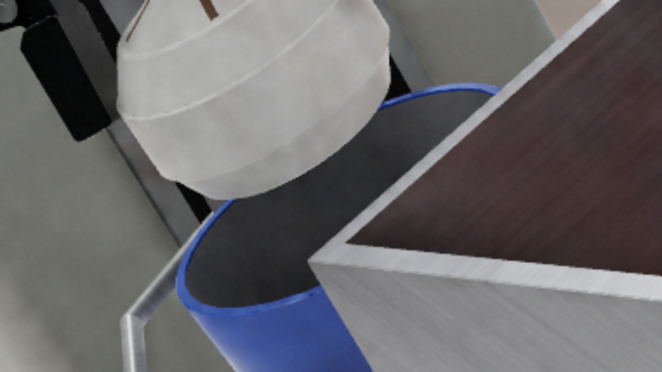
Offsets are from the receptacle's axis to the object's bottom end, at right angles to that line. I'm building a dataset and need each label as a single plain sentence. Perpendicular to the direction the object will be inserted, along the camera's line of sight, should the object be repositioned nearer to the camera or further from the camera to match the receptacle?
It should be repositioned further from the camera.
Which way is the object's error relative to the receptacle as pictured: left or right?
Left
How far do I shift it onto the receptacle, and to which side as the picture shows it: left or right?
1.7 mm to the right
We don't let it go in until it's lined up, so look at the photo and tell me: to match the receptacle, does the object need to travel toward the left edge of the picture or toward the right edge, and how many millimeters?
Toward the right edge, 1.7 mm
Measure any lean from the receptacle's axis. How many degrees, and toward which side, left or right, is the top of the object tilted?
2 degrees, left
